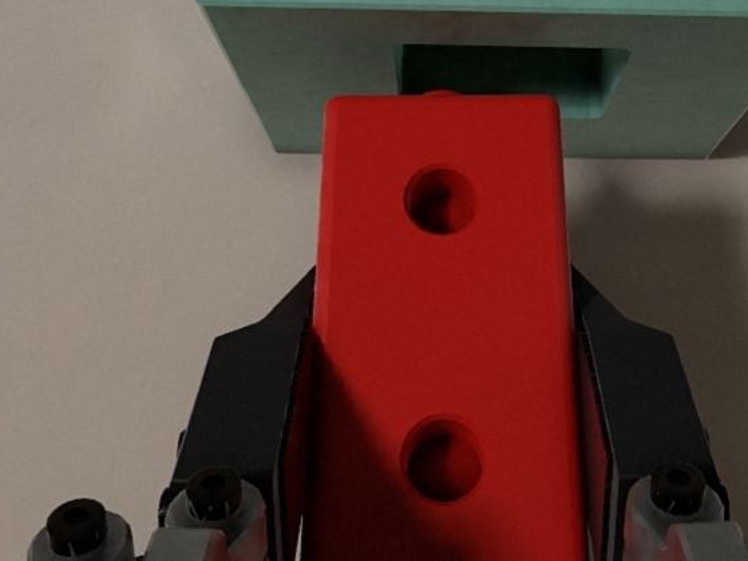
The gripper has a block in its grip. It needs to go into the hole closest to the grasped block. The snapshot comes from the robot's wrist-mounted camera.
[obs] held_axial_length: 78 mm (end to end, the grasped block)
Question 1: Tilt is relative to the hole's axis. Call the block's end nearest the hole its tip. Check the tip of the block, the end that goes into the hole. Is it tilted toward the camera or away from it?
Away from it
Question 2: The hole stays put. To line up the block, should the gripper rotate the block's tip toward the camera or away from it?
Rotate the tip 11° toward the camera.
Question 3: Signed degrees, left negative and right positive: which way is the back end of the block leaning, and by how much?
+2°
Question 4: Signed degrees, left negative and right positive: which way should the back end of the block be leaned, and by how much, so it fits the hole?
-2°
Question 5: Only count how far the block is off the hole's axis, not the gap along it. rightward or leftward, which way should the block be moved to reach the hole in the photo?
rightward
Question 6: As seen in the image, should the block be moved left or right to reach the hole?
Right
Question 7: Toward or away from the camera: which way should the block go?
Away from the camera
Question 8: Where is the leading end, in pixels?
(442, 97)
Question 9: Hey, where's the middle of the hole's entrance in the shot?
(506, 84)
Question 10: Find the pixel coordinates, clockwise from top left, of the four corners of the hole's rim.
(392, 43), (633, 48), (602, 118), (400, 114)
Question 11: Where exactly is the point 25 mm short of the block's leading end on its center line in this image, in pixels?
(442, 240)
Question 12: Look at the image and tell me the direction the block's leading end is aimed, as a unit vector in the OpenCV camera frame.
[-0.01, -0.85, 0.52]
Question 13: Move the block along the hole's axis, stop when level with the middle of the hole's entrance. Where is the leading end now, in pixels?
(442, 77)
